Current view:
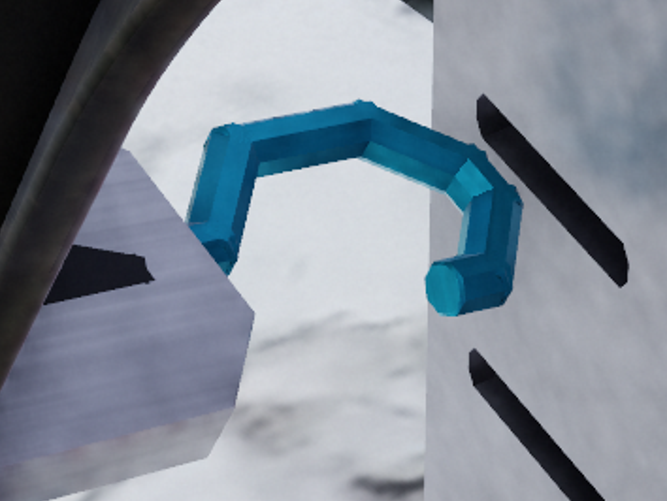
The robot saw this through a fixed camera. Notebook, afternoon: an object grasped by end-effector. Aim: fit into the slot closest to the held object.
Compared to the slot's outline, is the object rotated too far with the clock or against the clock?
with
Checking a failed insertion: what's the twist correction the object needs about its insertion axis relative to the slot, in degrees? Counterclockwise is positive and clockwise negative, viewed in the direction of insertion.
10°
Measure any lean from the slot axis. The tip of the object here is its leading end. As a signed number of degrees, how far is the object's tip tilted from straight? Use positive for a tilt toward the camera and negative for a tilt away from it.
-21°
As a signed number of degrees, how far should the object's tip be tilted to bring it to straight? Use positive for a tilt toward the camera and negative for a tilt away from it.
+21°
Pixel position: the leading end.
(497, 186)
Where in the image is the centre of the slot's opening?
(550, 188)
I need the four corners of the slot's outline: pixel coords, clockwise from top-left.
(477, 86), (629, 250), (626, 295), (475, 131)
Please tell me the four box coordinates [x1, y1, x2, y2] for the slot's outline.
[475, 86, 629, 295]
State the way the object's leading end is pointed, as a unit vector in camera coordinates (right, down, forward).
[0.77, -0.14, 0.62]
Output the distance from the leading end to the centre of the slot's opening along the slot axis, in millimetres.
4.5 mm
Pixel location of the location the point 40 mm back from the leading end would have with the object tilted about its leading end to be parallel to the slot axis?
(77, 359)
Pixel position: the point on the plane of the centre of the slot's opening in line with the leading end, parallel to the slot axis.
(542, 167)
